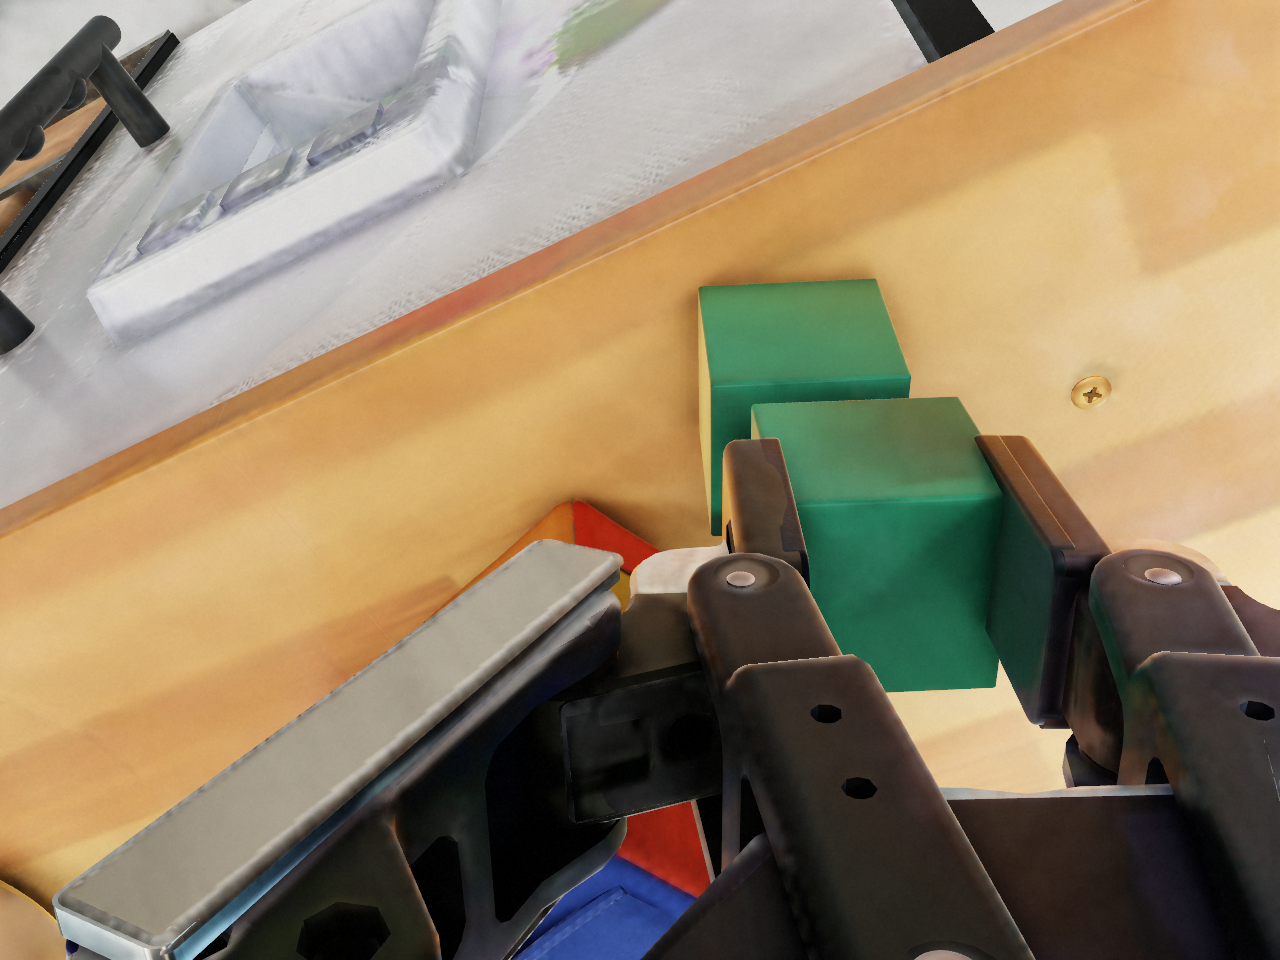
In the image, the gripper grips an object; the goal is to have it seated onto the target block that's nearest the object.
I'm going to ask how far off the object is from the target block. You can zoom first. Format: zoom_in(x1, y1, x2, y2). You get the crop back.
zoom_in(600, 180, 1130, 710)
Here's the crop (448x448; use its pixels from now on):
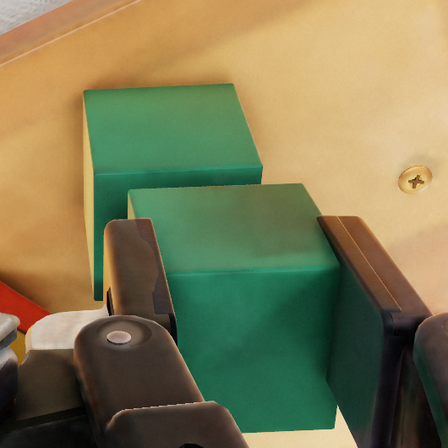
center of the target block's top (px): [174, 237]
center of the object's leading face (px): [211, 262]
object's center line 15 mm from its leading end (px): [228, 307]
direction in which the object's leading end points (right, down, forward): [-0.03, -0.47, 0.88]
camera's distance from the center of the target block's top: 19.4 cm
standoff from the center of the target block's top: 9 mm
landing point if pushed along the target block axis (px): [203, 230]
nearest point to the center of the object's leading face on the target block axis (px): [182, 269]
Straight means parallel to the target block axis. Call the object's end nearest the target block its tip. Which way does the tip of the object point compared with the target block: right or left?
Left
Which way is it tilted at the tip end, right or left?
left
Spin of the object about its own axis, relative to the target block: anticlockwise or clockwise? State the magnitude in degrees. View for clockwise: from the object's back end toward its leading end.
1° clockwise
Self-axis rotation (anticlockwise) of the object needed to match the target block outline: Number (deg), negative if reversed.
1
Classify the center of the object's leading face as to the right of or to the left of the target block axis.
right
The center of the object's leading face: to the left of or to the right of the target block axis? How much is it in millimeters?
5 mm right
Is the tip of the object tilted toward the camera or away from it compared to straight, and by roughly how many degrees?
Away from the camera, 9°
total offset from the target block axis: 5 mm
